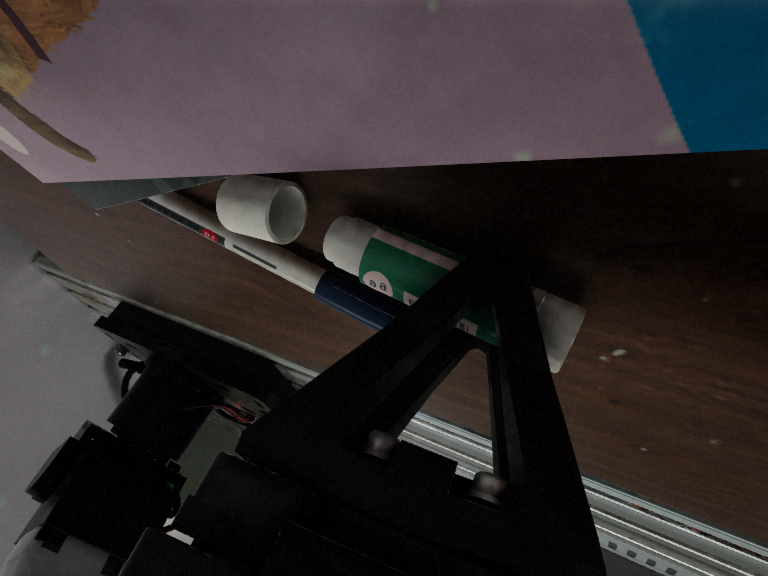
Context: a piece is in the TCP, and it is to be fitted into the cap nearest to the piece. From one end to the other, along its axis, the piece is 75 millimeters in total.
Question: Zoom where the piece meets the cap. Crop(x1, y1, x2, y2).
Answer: crop(190, 50, 490, 350)
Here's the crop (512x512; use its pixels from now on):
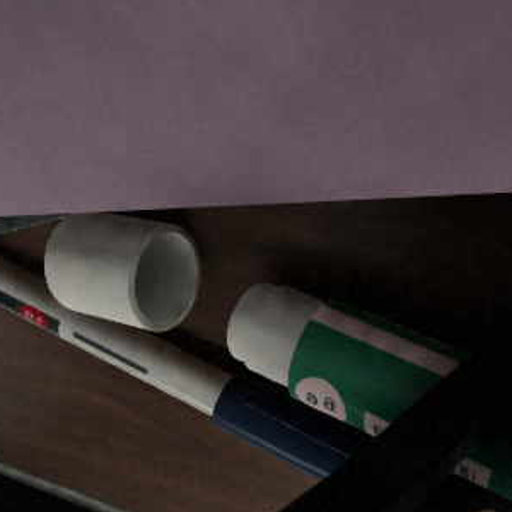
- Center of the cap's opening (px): (167, 279)
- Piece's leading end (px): (248, 318)
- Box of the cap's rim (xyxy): [134, 232, 197, 324]
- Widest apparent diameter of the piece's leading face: 82 px
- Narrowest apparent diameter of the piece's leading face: 35 px
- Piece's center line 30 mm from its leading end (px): (393, 383)
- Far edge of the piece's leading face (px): (265, 321)
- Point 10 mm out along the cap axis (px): (211, 288)
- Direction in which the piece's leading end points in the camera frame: [-0.86, -0.40, 0.31]
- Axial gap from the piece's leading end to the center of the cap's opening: 13 mm
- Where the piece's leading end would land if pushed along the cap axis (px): (192, 305)
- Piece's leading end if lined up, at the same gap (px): (225, 291)
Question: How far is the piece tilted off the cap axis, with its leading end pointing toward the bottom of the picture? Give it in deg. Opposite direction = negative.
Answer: -10
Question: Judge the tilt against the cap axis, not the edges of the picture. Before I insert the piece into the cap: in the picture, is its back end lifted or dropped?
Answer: Dropped
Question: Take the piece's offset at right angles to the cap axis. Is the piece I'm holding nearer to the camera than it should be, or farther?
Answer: It's farther than it should be.
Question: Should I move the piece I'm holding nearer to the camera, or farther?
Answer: I should move it nearer.
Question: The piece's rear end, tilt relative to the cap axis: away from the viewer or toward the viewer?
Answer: Away
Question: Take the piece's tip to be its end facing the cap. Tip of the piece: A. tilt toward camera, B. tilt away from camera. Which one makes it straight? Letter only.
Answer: B
